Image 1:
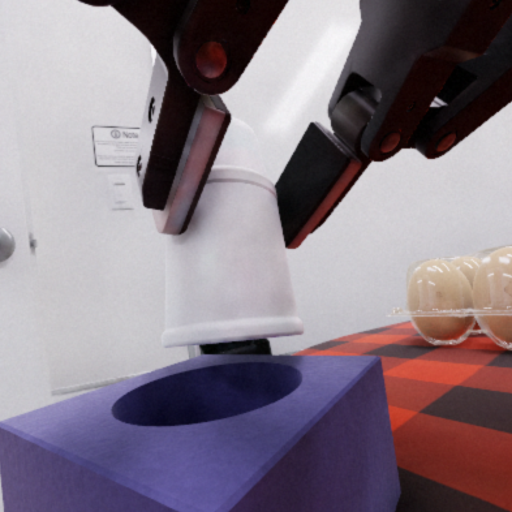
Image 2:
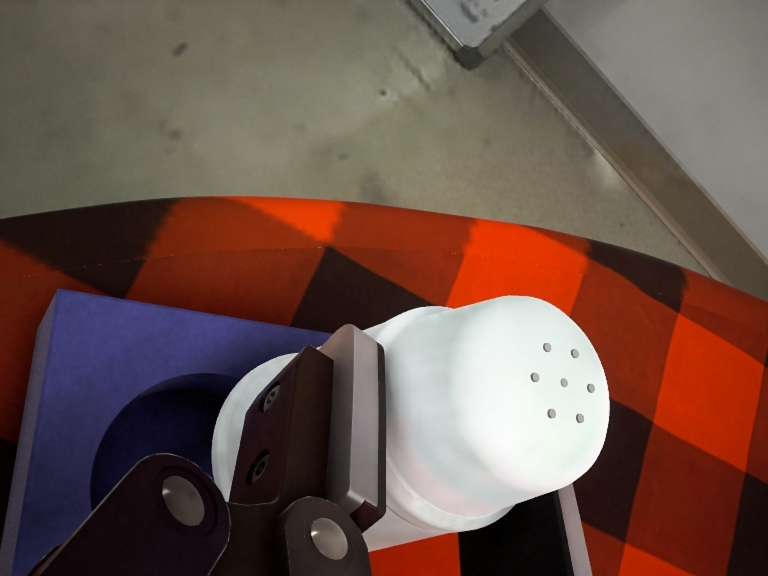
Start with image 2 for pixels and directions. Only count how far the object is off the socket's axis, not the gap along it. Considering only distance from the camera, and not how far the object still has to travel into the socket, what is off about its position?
It is too far from the camera
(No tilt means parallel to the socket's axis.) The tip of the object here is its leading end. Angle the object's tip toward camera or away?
away
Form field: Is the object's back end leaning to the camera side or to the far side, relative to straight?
The back end leans 8° to the far side.
